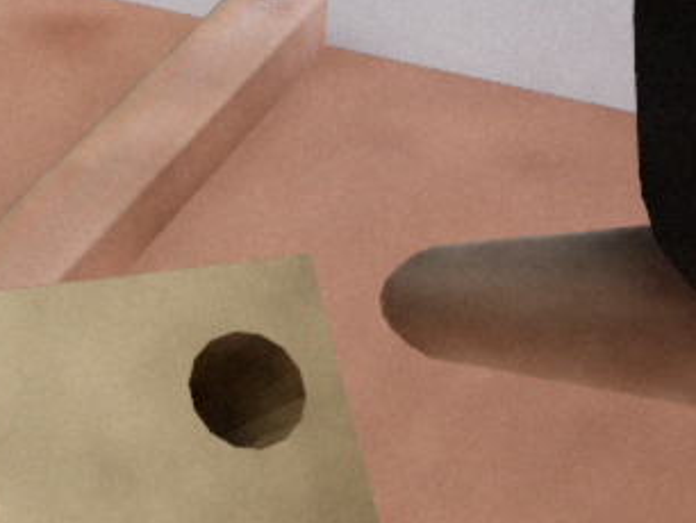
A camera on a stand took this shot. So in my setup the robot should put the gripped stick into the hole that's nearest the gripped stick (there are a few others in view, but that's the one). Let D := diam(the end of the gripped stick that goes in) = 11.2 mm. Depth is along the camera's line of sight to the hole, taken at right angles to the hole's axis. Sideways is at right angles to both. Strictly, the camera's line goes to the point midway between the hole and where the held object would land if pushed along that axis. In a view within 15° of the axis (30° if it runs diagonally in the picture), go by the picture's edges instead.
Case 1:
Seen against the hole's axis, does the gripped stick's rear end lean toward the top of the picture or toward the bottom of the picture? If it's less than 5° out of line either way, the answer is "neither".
Down
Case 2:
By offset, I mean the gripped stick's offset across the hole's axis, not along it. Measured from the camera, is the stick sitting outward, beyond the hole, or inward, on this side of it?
Outward
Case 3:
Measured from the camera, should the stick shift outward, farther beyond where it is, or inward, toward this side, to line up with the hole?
Inward
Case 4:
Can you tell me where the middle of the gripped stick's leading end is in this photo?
(417, 301)
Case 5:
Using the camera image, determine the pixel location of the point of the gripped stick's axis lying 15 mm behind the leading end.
(537, 306)
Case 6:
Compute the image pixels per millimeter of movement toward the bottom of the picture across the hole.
10.2
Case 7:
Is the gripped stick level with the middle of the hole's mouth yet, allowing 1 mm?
No
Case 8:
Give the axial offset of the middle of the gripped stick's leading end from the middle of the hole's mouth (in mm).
32
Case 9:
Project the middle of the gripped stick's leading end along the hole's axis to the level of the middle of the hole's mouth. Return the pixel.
(270, 380)
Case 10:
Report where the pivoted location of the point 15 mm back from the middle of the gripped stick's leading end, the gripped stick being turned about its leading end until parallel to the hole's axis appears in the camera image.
(521, 245)
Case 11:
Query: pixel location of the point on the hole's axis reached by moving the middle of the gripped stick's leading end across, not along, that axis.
(389, 313)
